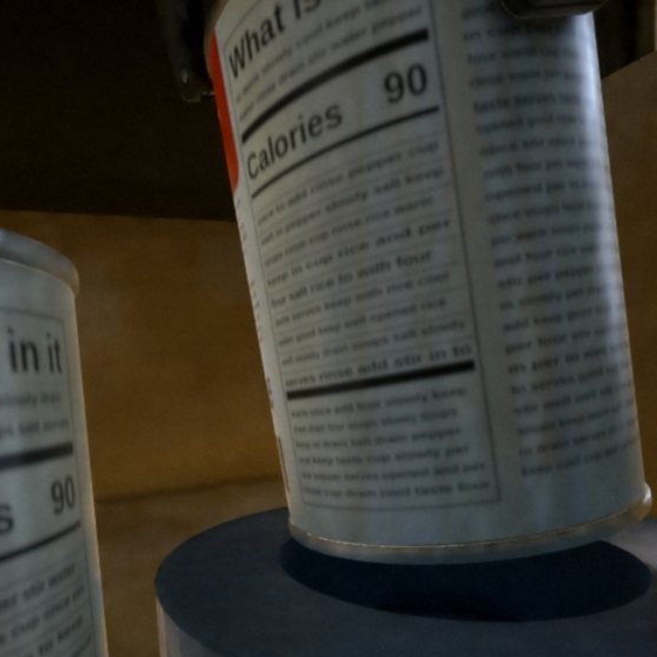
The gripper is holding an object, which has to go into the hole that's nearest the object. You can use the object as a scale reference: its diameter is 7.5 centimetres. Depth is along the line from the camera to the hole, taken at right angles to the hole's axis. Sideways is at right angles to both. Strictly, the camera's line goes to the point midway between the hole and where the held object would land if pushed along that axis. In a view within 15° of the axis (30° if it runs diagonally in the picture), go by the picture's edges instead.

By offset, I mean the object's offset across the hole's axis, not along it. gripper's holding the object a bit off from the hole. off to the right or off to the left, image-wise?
to the right
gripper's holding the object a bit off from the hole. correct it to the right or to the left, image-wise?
to the left
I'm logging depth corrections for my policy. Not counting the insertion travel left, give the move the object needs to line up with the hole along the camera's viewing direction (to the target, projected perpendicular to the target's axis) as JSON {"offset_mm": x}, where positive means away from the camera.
{"offset_mm": -4.3}
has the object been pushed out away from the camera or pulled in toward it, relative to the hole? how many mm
pushed out away from the camera, 4.3 mm
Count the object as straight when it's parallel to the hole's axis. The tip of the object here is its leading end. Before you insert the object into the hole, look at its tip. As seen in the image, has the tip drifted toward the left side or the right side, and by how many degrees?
The right side, 6 degrees
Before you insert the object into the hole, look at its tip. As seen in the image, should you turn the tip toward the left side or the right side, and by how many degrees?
The left side, 6 degrees
